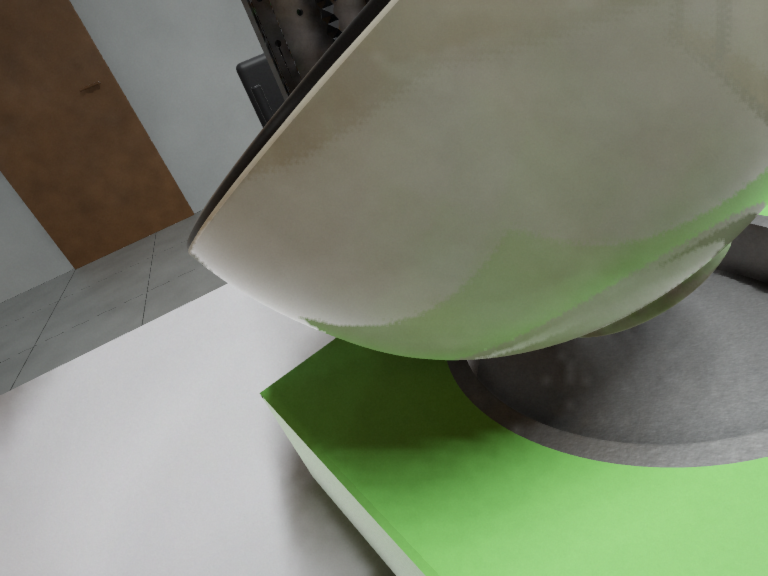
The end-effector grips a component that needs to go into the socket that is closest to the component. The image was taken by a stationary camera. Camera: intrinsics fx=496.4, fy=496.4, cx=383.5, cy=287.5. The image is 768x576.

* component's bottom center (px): (628, 264)
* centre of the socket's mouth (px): (632, 302)
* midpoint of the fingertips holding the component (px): (520, 69)
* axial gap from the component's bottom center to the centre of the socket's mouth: 9.7 mm
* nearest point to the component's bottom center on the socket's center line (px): (627, 264)
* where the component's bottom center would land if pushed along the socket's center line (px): (632, 302)
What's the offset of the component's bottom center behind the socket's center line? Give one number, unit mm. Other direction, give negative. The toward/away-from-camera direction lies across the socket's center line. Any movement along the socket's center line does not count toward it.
0.1
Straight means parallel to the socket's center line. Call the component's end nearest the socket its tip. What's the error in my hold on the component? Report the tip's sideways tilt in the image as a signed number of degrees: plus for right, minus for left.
26°
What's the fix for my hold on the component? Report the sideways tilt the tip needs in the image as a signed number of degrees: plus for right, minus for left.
-26°
